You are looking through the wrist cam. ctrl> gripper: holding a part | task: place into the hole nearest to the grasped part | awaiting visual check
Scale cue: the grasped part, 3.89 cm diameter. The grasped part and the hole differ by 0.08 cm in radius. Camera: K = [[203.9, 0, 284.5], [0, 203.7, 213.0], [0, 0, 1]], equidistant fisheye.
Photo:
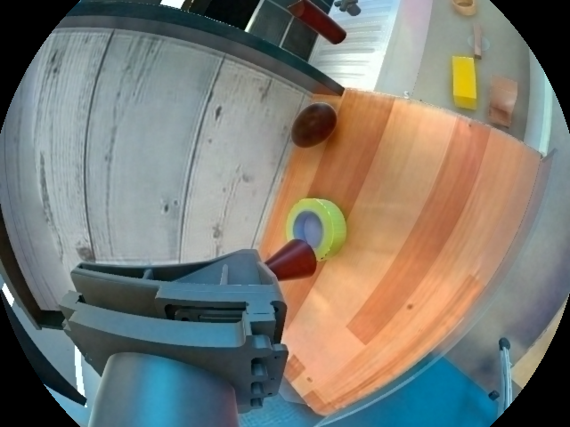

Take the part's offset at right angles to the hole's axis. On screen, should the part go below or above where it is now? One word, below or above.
above

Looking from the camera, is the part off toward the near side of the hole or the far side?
Near side

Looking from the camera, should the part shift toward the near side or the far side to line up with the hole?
Far side

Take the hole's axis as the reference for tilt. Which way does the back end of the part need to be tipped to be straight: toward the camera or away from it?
The back end needs to be tipped away from the camera.

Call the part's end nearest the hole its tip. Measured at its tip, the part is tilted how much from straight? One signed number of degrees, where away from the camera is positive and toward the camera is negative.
+3°

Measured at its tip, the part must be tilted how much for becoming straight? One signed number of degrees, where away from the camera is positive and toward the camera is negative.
-3°

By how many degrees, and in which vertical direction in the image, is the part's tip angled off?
9° up

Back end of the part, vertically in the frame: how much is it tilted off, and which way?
9°, down
